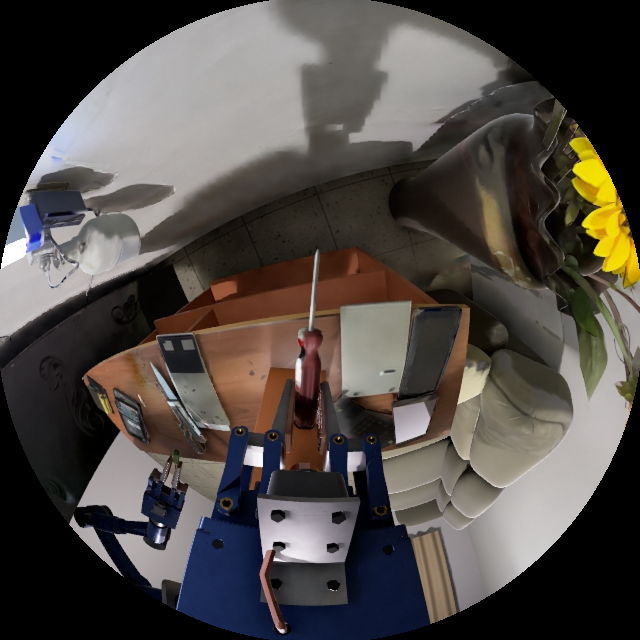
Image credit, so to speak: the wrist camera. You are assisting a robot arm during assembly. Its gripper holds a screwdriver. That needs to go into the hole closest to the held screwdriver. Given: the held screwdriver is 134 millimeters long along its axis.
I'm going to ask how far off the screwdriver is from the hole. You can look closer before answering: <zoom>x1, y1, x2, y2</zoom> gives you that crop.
<zoom>250, 340, 380, 470</zoom>
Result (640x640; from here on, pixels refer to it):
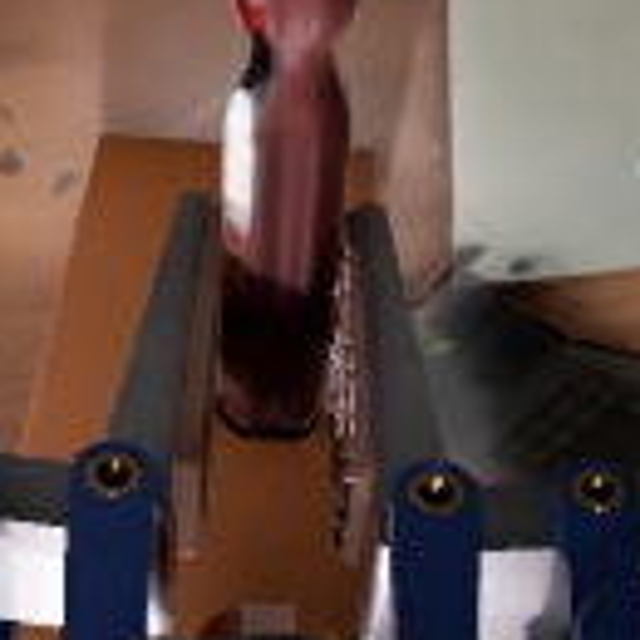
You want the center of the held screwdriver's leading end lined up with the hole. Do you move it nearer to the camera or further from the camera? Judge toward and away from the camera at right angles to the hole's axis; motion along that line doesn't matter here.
Further
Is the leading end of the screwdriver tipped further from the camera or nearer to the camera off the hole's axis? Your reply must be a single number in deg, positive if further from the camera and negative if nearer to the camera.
-4.6
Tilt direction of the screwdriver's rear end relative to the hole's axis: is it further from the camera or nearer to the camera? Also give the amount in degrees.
Further, 4.6°
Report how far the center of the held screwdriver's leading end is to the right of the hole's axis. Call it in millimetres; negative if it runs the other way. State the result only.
0
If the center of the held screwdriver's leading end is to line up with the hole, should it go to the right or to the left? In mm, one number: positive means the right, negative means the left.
0
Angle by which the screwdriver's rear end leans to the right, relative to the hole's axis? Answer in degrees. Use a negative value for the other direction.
0.6
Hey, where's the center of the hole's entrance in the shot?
(274,392)
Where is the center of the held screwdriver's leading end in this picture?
(272,393)
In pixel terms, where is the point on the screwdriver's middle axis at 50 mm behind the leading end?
(288,157)
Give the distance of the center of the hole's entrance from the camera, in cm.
20.0 cm
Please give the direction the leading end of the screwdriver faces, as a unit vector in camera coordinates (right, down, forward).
[-0.08, 0.93, 0.35]
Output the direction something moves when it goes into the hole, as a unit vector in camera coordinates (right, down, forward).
[-0.07, 0.90, 0.42]
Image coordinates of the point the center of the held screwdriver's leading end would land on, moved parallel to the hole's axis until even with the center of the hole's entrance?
(271,409)
